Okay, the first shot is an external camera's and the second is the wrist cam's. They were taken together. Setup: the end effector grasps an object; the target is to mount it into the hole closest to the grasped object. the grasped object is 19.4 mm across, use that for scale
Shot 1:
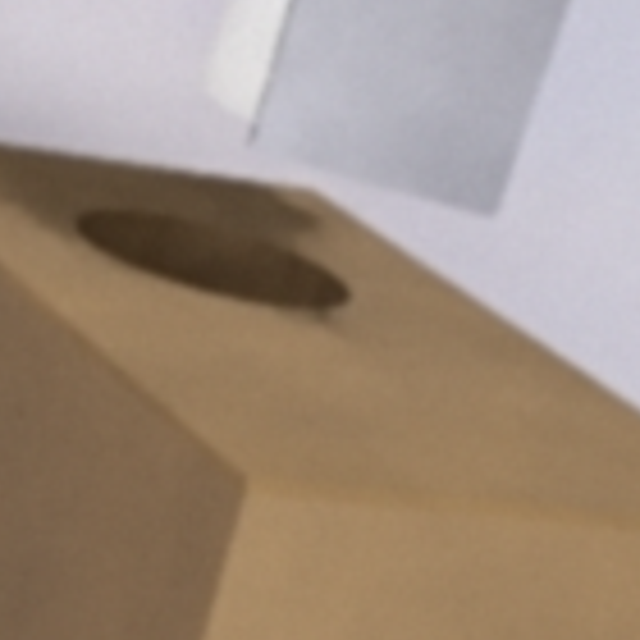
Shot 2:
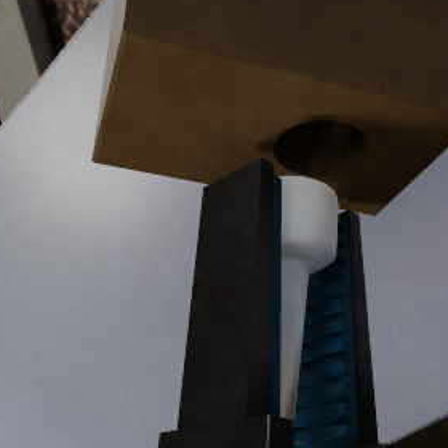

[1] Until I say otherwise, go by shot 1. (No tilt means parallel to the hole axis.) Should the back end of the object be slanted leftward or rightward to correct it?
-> It should be slanted leftward.

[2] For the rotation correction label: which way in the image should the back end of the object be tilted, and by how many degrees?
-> Left, 4°

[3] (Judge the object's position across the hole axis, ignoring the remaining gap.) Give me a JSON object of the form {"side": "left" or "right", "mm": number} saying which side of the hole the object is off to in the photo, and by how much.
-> {"side": "right", "mm": 5}

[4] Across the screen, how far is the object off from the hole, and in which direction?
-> 5 mm to the right

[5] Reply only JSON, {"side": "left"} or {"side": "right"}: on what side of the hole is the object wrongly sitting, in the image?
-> {"side": "right"}

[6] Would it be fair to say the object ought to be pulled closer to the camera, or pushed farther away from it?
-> pushed
